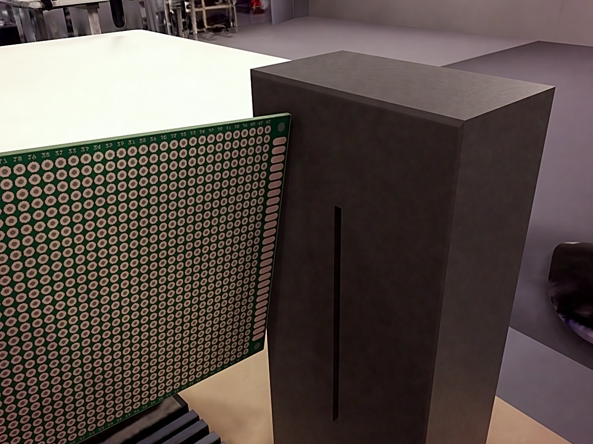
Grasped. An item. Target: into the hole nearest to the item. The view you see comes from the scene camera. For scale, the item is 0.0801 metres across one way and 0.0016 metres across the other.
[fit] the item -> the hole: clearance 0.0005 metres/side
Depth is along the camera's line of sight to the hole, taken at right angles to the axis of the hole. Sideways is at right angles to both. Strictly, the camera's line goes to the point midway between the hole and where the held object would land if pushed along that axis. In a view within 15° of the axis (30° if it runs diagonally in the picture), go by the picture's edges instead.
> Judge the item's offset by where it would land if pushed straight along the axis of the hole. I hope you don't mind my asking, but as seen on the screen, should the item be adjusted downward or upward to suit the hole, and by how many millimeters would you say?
Downward, 31 mm
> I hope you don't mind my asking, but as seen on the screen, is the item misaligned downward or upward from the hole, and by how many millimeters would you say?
Upward, 31 mm
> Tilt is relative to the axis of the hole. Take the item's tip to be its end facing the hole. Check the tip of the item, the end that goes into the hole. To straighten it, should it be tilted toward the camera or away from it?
Toward the camera
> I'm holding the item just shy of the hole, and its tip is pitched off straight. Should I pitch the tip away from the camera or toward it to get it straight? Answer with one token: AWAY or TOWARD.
TOWARD
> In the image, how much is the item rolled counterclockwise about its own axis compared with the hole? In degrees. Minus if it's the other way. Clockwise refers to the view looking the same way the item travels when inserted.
-5
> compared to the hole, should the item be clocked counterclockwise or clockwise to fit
counterclockwise
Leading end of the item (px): (274, 243)
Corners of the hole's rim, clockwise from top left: (334, 205), (341, 208), (338, 426), (332, 421)
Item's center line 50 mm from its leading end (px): (118, 297)
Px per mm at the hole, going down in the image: 3.4
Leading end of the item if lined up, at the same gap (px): (321, 337)
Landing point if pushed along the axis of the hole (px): (290, 236)
